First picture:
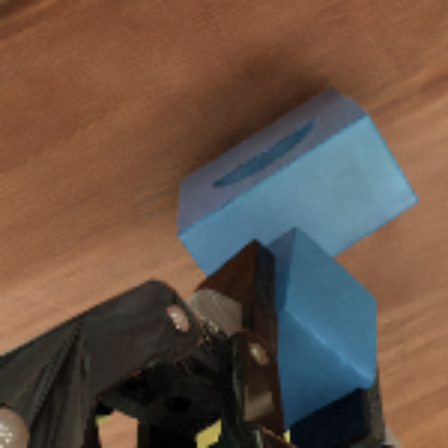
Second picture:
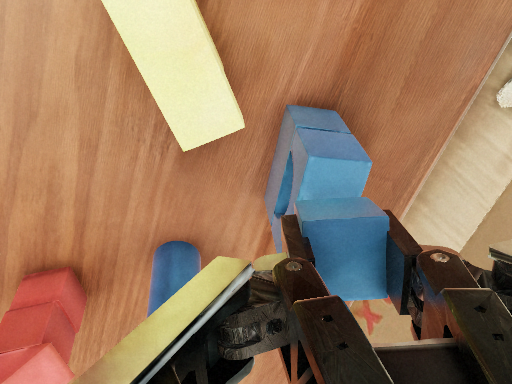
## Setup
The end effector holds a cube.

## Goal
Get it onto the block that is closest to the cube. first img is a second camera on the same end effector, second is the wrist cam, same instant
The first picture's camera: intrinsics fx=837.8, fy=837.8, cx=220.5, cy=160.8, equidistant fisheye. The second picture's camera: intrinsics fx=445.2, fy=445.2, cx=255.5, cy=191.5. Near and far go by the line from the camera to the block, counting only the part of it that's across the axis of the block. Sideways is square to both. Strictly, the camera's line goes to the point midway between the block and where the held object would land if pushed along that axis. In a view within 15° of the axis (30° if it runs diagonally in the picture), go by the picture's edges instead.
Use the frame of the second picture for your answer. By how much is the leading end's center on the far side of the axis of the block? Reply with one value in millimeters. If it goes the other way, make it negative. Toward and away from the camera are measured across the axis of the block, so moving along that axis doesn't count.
-11.2
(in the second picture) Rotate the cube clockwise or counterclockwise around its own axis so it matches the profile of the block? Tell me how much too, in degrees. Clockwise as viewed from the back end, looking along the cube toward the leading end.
clockwise, 12°
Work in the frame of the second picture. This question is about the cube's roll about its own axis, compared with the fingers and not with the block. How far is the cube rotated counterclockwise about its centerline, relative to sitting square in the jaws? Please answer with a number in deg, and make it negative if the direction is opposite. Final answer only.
0
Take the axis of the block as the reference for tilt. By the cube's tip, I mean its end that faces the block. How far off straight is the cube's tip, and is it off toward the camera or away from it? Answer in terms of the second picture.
21°, away from the camera
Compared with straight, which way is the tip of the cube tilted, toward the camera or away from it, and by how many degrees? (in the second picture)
Away from the camera, 21°
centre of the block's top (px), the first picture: [299, 218]
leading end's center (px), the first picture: [293, 292]
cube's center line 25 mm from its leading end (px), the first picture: [282, 365]
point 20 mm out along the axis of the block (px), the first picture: [309, 244]
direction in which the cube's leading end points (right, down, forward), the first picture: [0.16, -0.52, 0.84]
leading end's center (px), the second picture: [330, 234]
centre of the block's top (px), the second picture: [323, 217]
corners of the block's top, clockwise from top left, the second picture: [308, 155], [374, 162], [335, 268], [278, 265]
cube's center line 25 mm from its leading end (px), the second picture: [344, 256]
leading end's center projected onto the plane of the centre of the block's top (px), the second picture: [315, 198]
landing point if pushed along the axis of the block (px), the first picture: [282, 255]
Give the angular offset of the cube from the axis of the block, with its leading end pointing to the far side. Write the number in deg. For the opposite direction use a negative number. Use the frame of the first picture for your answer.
-14
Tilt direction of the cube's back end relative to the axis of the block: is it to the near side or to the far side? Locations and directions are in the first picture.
far side
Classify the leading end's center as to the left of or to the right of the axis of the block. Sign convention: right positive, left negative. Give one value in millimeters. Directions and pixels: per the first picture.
-7.5
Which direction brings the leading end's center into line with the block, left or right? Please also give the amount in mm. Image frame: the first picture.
right, 7.5 mm
